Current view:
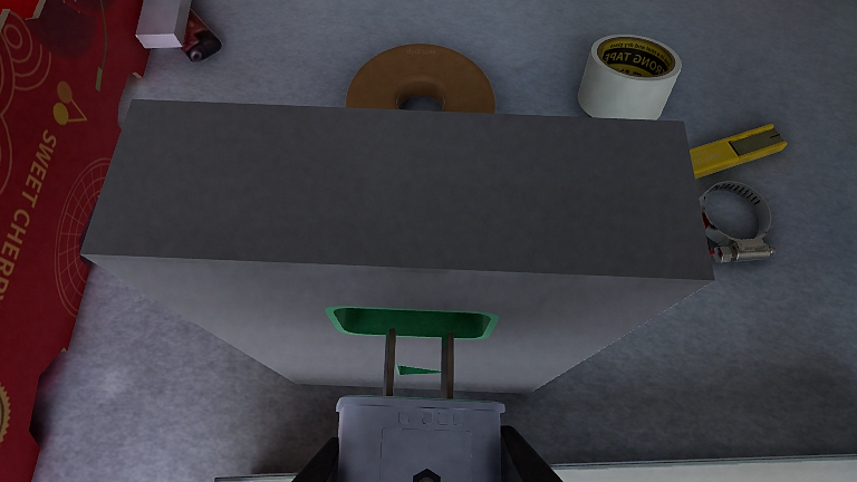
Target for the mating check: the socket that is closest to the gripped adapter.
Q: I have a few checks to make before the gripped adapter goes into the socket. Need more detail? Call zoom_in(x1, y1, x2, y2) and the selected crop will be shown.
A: zoom_in(260, 132, 610, 482)
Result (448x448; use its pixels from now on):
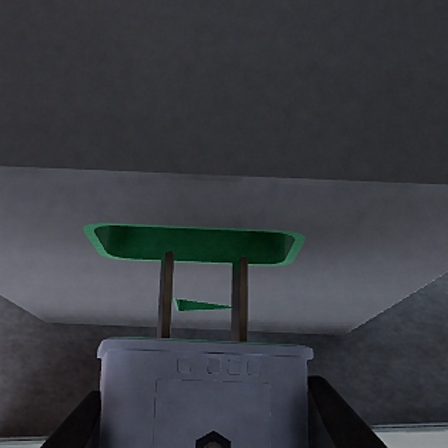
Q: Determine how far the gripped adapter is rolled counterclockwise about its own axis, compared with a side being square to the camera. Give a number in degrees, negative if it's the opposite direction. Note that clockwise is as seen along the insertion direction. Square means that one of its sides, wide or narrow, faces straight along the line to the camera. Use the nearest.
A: -11
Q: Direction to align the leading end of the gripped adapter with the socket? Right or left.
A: Left
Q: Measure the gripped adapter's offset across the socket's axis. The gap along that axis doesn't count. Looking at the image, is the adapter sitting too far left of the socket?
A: No
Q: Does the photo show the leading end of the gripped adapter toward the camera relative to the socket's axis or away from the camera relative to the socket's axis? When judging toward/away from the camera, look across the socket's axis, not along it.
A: Toward
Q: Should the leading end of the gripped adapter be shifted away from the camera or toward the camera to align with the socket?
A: Away
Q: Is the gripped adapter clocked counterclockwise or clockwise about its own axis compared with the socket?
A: Clockwise
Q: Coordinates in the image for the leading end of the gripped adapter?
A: (204, 257)
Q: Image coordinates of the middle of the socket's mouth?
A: (195, 246)
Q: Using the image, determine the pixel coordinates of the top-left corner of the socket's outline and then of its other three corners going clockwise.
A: (89, 224), (298, 233), (282, 265), (109, 258)
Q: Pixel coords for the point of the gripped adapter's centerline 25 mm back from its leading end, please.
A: (199, 411)
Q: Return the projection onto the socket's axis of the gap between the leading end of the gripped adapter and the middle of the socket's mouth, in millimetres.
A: 4.2 mm
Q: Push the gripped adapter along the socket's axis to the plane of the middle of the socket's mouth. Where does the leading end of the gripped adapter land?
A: (205, 234)
